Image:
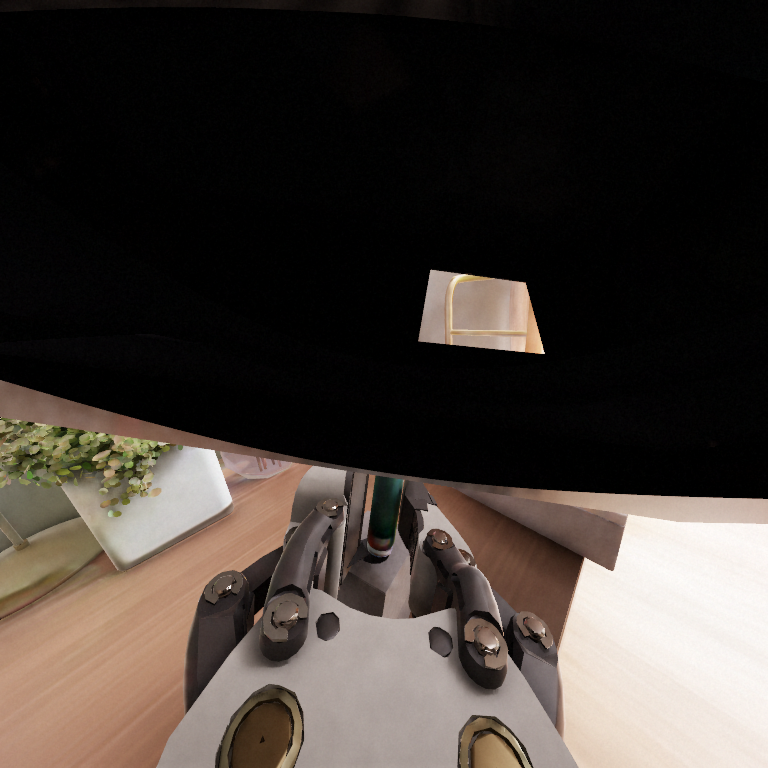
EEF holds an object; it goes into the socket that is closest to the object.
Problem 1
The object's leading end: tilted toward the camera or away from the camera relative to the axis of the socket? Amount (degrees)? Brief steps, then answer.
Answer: If it were straight, the object would be seen about 51° from end-on
It's seen about 51° from end-on
Its tail end leans 51 - 51 = 0°
So: 0 deg
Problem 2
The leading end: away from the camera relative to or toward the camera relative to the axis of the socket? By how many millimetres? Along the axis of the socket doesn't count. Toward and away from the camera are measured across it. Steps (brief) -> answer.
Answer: Leading end at (379, 547), socket at (372, 550)
Gap along the axis ≈ 4.0 mm
Pushed straight in, it lands at (378, 553)
Its miss has a component of 2.8 px toward the camera
Scale that way ≈ 1.33 px/mm
Offset = 2.8 / 1.33 = 2.1 mm
So: 2.1 mm toward
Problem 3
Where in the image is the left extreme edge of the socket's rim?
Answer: (356, 546)
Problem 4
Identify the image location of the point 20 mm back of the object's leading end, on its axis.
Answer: (384, 514)
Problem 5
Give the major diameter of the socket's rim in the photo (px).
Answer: 34
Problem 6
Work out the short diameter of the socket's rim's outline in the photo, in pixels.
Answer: 25
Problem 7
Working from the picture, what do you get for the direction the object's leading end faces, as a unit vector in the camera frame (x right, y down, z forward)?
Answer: [-0.13, 0.98, 0.12]
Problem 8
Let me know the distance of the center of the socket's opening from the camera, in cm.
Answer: 17.6 cm
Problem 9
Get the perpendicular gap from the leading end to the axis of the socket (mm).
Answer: 4.1
